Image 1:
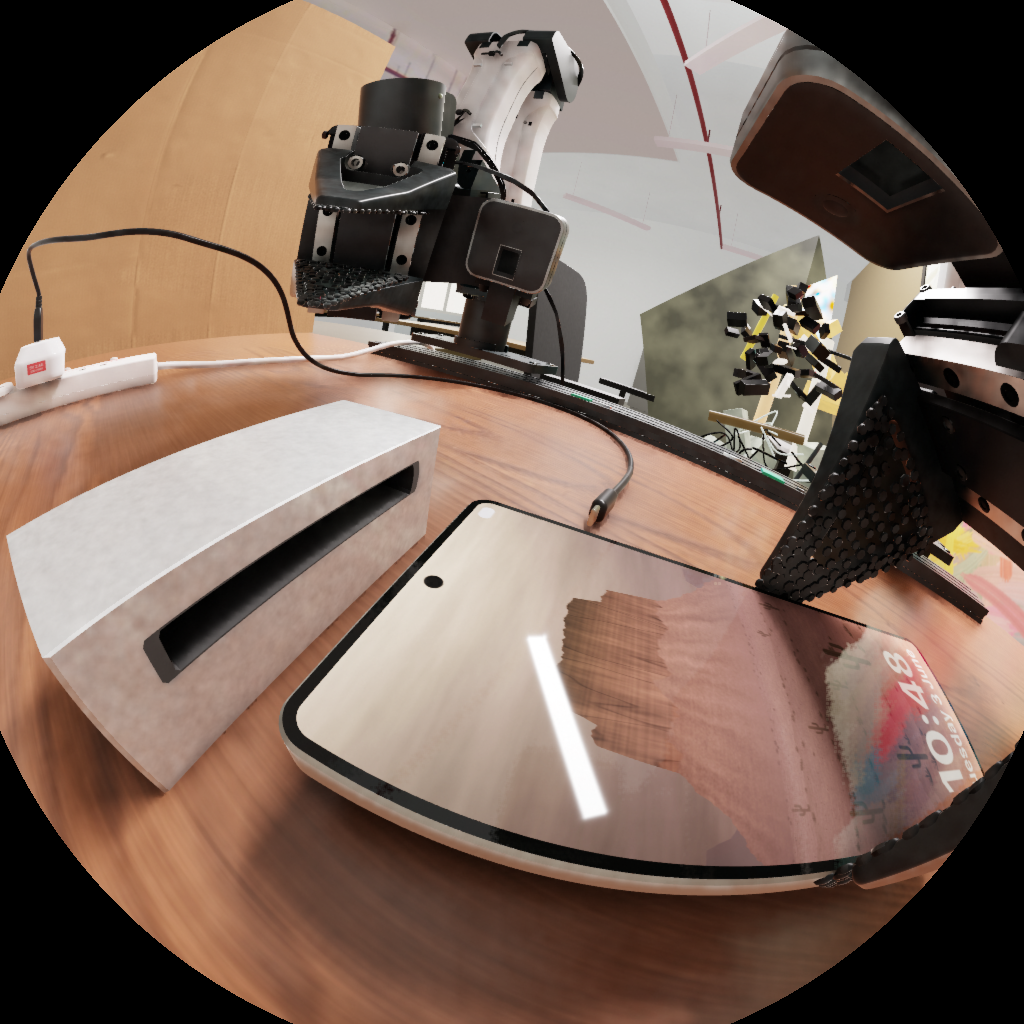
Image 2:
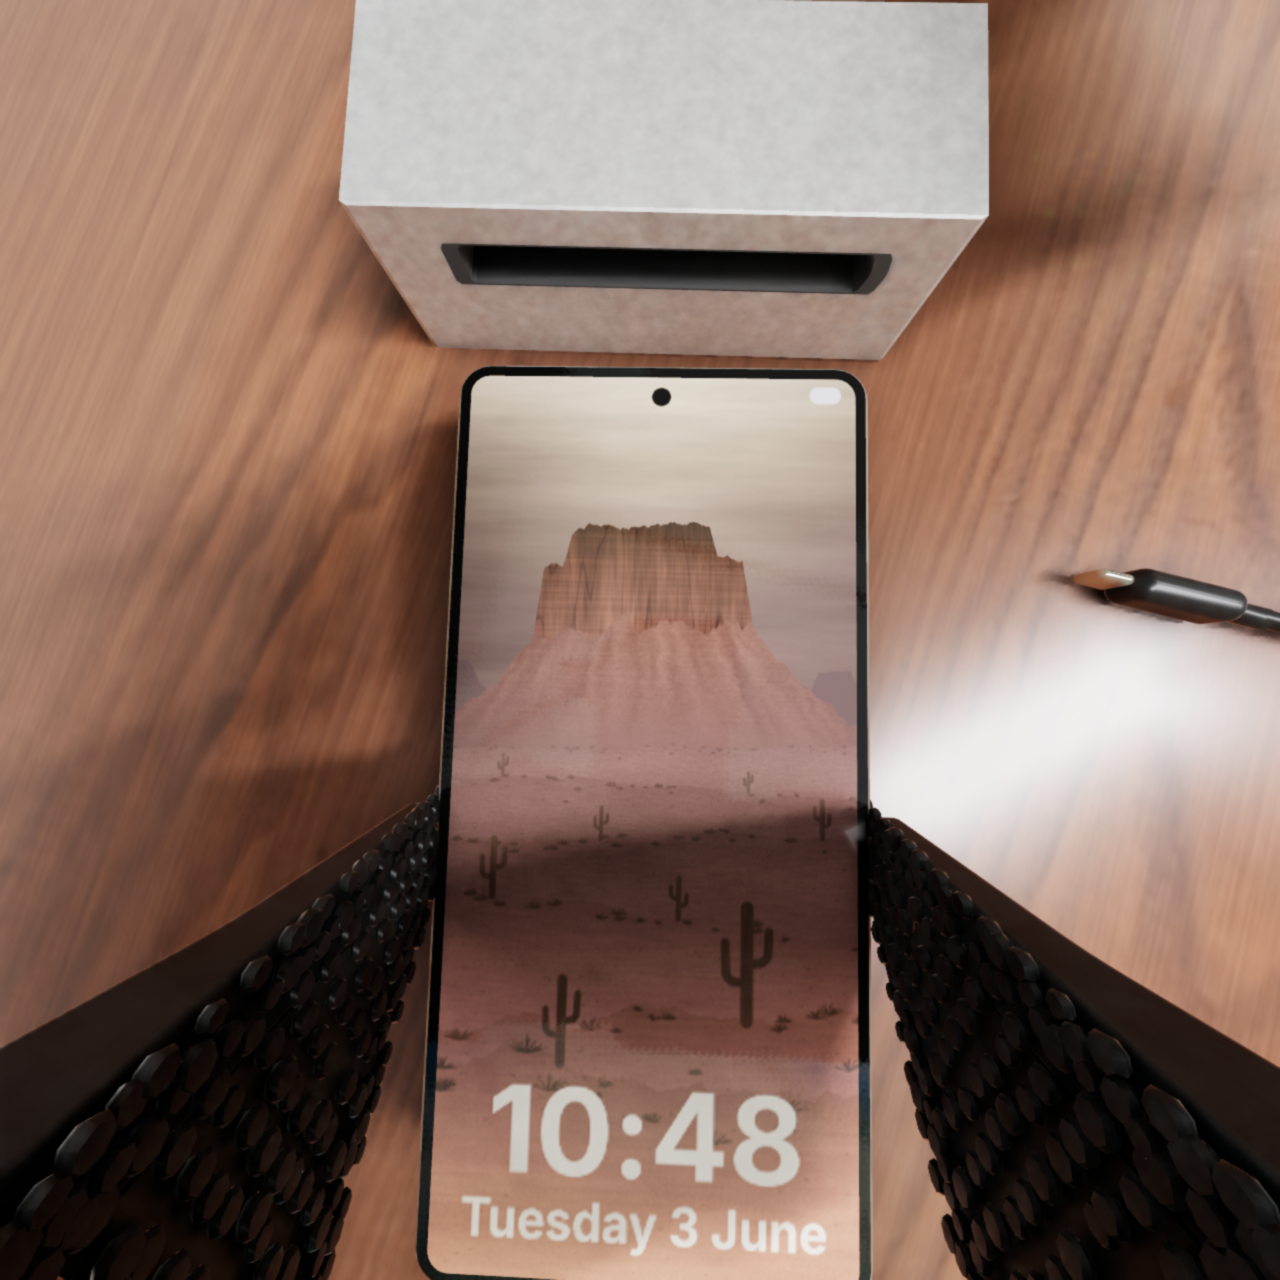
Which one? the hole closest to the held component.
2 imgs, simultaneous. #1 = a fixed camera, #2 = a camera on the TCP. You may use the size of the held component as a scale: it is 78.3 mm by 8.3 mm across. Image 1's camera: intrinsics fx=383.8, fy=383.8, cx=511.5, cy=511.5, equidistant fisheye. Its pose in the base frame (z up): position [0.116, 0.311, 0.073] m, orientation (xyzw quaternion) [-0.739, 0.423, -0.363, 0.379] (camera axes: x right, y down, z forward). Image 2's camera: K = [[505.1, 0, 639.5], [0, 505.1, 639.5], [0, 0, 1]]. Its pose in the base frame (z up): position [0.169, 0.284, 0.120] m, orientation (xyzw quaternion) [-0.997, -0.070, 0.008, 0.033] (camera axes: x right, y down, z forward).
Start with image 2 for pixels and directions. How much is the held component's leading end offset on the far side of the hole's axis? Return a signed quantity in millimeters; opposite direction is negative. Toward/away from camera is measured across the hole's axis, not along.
2.3

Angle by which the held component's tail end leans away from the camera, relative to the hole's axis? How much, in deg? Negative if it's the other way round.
0

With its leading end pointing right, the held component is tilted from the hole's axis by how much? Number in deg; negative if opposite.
-1
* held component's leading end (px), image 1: (401, 585)
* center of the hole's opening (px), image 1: (320, 539)
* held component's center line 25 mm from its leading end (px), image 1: (525, 633)
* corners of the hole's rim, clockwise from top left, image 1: (156, 633), (414, 463), (410, 493), (177, 673)
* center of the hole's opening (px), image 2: (665, 269)
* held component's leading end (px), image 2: (662, 377)
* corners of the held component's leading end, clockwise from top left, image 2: (472, 361), (857, 366), (841, 391), (486, 386)
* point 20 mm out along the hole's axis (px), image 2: (661, 368)
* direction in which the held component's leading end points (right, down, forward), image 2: [0.03, -1.00, 0.07]
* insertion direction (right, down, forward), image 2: [0.04, -1.00, 0.07]
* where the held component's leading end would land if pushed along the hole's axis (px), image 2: (666, 279)
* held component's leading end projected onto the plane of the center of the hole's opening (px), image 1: (321, 547)

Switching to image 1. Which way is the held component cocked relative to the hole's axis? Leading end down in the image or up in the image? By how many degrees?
1 degree down
